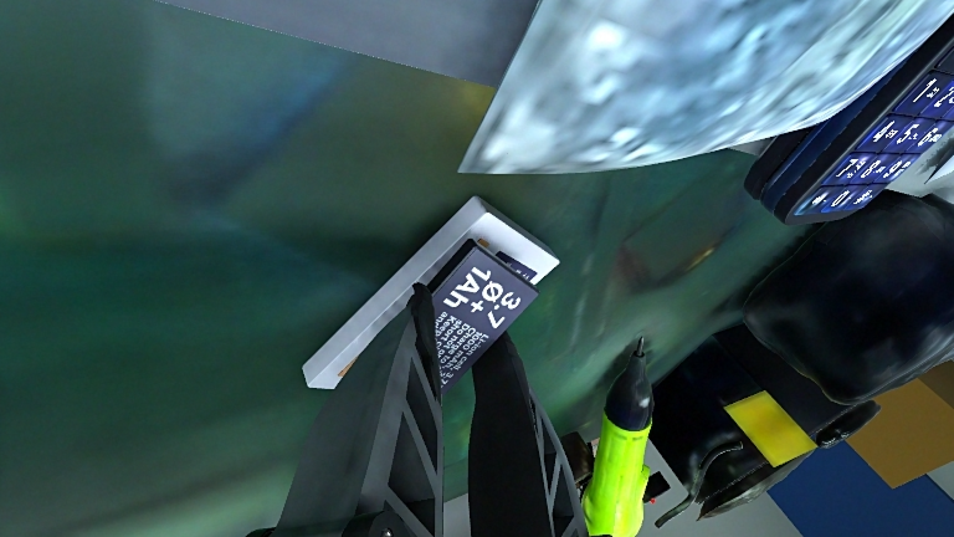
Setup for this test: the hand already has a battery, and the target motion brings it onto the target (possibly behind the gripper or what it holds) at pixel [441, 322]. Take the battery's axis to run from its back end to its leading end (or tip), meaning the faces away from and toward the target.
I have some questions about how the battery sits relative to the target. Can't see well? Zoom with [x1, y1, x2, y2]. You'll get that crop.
[180, 0, 710, 530]
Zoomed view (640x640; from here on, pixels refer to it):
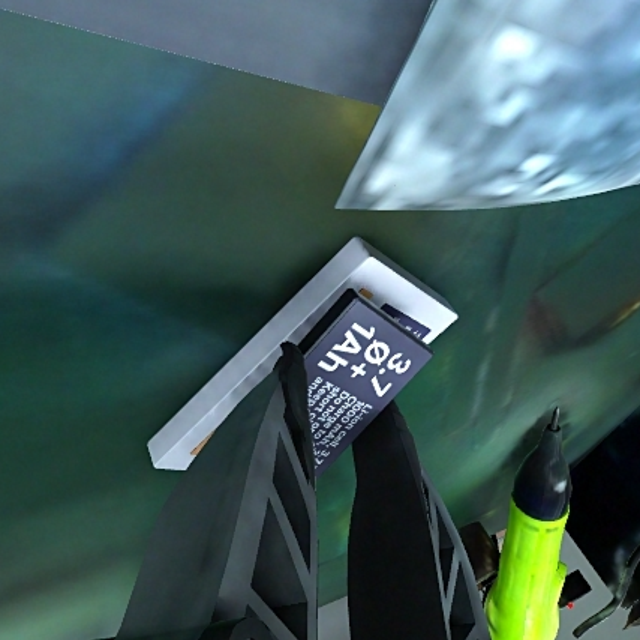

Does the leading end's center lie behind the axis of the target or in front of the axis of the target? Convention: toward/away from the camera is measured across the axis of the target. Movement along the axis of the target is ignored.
In front

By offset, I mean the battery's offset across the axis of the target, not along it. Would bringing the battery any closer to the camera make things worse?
Yes

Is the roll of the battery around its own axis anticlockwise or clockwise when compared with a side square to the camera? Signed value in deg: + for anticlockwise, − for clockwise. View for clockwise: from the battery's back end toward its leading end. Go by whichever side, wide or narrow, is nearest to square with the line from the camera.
24

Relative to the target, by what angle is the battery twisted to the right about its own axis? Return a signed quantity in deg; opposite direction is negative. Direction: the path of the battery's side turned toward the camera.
1

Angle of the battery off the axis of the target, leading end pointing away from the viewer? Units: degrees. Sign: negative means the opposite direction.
16

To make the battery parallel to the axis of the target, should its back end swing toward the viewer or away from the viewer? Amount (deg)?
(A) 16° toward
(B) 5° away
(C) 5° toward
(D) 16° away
D
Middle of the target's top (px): [315, 389]
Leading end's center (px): [322, 391]
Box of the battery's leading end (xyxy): [208, 284, 427, 478]
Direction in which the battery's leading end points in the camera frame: [-0.40, -0.52, 0.76]
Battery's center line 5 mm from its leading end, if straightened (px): [331, 406]
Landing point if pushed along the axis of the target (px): [305, 359]
